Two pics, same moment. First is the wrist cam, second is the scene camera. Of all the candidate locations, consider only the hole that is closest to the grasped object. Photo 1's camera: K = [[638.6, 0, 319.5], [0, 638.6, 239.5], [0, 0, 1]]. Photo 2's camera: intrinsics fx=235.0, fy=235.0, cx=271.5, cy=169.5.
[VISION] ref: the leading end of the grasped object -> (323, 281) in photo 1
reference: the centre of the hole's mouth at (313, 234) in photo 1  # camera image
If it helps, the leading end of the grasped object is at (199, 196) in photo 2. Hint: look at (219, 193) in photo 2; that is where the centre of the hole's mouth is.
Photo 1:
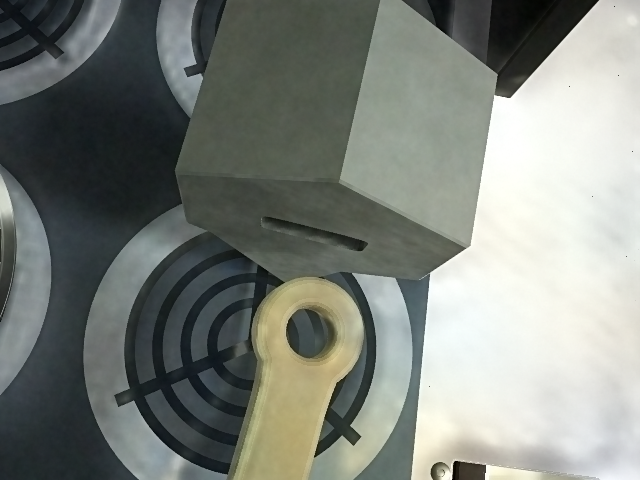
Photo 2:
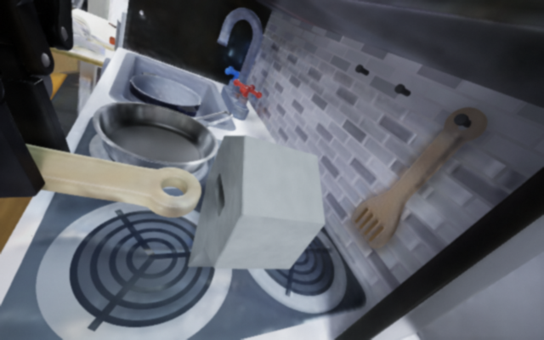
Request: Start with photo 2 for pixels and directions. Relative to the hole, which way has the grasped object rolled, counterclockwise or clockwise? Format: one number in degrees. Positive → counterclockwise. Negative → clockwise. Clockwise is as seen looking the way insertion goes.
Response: -8.5
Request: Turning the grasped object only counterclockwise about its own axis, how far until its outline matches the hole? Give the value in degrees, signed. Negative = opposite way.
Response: 8.5
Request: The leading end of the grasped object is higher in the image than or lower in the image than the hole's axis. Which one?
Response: lower
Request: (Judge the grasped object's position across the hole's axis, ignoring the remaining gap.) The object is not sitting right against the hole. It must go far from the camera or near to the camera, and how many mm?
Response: Far from the camera, by 4 mm.
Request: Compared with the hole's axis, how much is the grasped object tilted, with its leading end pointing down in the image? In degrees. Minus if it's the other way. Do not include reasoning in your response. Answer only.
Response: 1.4
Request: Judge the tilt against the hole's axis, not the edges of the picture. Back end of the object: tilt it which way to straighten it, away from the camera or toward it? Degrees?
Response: Toward the camera, 3.7°
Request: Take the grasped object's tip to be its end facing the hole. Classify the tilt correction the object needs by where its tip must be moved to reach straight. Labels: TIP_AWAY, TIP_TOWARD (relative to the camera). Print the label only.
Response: TIP_AWAY
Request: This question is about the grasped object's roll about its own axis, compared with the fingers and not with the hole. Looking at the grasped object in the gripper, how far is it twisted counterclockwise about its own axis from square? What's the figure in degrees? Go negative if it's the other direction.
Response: -6.4
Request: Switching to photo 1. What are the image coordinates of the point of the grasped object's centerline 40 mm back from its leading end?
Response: (276, 437)
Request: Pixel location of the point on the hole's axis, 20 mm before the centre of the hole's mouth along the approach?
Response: (296, 307)
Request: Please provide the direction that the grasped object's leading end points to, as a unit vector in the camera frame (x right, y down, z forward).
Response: [0.28, -0.93, 0.26]
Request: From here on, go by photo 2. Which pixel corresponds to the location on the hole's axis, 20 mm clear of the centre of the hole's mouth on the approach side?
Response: (184, 188)
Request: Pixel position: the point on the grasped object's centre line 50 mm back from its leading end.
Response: (91, 178)
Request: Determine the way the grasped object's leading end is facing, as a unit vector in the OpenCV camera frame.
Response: [0.89, 0.22, 0.40]
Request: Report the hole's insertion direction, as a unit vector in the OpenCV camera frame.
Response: [0.87, 0.20, 0.46]
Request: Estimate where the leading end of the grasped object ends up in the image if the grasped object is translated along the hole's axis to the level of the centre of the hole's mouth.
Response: (220, 199)
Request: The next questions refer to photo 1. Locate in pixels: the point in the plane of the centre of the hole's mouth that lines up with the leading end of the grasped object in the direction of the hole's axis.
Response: (332, 238)
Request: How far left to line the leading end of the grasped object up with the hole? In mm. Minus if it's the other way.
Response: 5
